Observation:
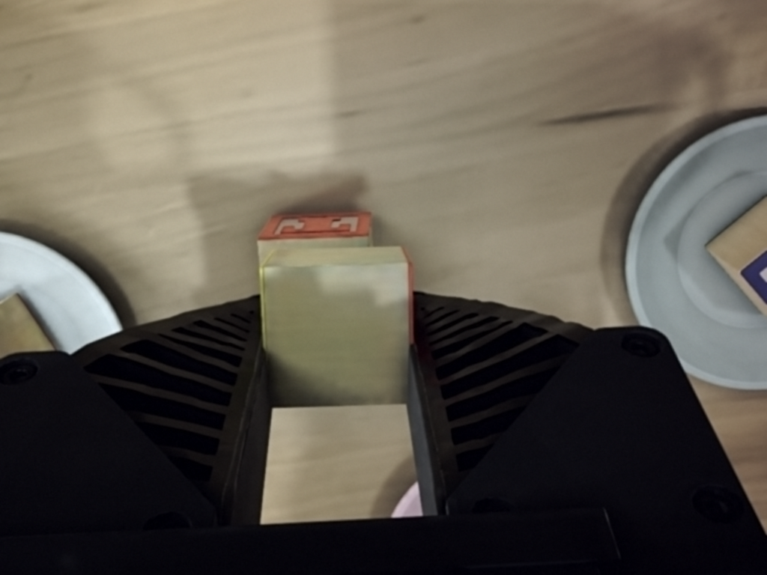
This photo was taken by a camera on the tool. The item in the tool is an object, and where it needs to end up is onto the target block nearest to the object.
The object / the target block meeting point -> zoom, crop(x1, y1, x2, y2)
crop(210, 160, 500, 450)
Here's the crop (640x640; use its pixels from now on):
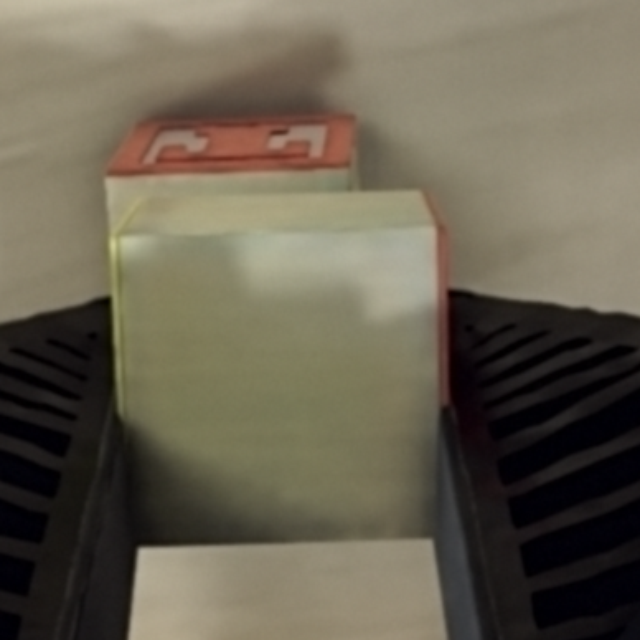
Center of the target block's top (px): x=234, y=289
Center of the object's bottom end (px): x=287, y=331
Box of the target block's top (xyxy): [103, 160, 362, 413]
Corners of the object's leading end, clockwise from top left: x=138, y=197, x=428, y=189, x=433, y=461, x=150, y=469
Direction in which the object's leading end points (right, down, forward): [-0.03, -0.16, 0.99]
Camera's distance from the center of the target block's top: 23.7 cm
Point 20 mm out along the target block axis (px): x=219, y=340
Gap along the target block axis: 29.3 mm
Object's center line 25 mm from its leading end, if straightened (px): x=271, y=412
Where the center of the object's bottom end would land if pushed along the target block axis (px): x=302, y=257
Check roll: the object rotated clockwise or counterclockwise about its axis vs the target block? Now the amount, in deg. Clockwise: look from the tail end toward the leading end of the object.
Clockwise, 1 degree
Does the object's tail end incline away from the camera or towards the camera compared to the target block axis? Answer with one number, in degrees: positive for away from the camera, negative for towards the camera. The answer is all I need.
-7
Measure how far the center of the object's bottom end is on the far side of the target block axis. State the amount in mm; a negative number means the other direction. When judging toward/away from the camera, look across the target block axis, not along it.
-6.0
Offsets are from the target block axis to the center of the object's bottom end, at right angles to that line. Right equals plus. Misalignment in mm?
6.9 mm
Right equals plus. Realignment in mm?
-6.9 mm
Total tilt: 7 degrees
